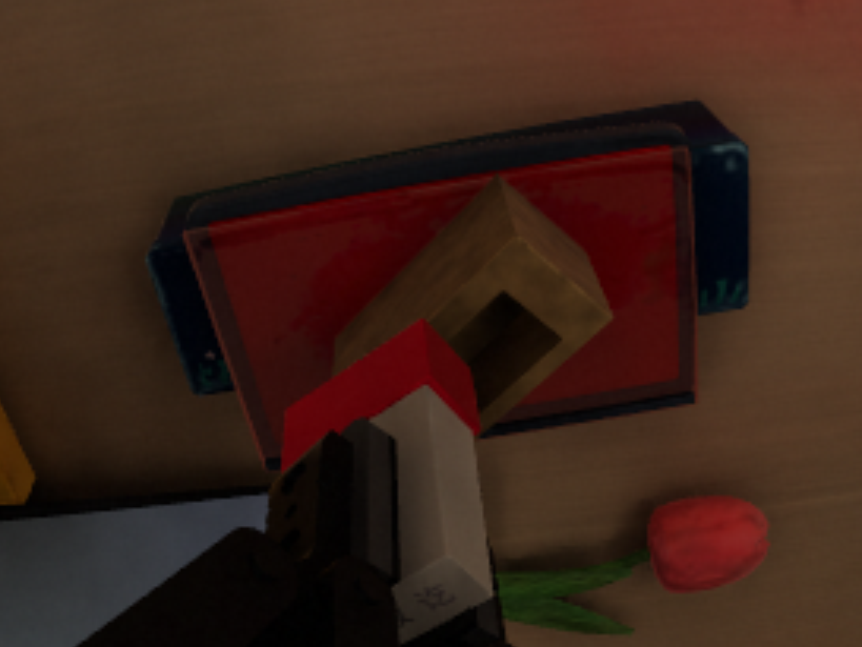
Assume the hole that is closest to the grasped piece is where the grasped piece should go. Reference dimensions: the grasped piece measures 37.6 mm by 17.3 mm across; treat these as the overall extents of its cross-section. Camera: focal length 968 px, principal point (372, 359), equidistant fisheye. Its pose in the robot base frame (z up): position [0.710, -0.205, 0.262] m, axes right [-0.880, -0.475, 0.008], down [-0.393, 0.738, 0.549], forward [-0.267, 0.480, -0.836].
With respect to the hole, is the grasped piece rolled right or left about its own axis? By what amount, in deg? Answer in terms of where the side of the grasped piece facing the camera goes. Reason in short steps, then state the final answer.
Across its leading end, its midline runs from (310, 432) to (448, 343)
Matched to the hole, that would run from (321, 441) to (436, 332)
So it's rolled about 11° right
So: Right, 11°

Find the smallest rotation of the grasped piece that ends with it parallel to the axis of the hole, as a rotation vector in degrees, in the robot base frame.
[1, 1, 0]

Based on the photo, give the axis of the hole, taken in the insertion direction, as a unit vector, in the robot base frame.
[0.00, 0.00, -1.00]

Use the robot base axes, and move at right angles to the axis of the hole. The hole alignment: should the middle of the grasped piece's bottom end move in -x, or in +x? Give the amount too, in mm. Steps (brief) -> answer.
Move right ≈ 21.0 mm, along [-0.82, -0.57, 0.00]
Move away from the camera ≈ 4.7 mm, along [-0.57, 0.82, 0.00]
x: 21.0 × -0.82 + 4.7 × -0.57 = -19.9 mm
So: -x, 19.9 mm

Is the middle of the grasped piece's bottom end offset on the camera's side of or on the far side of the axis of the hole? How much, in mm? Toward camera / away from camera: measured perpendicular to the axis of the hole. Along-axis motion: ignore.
Camera's side, 4.7 mm

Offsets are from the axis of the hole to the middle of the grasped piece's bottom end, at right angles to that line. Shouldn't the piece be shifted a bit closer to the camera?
No

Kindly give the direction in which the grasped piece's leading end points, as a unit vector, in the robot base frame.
[0.02, -0.01, -1.00]

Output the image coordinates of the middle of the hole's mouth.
(471, 371)

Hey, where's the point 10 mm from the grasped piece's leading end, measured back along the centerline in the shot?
(378, 418)

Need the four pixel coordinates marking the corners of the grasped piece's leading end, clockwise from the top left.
(284, 408), (423, 315), (471, 369), (335, 455)

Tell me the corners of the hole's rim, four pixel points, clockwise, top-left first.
(381, 403), (503, 289), (563, 339), (442, 446)

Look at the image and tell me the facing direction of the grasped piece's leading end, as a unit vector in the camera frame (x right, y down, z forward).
[-0.02, -0.57, 0.82]

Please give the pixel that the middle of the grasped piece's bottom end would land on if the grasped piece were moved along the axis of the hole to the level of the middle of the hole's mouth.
(376, 363)

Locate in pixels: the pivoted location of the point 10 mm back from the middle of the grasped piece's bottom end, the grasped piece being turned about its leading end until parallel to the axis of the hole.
(377, 417)
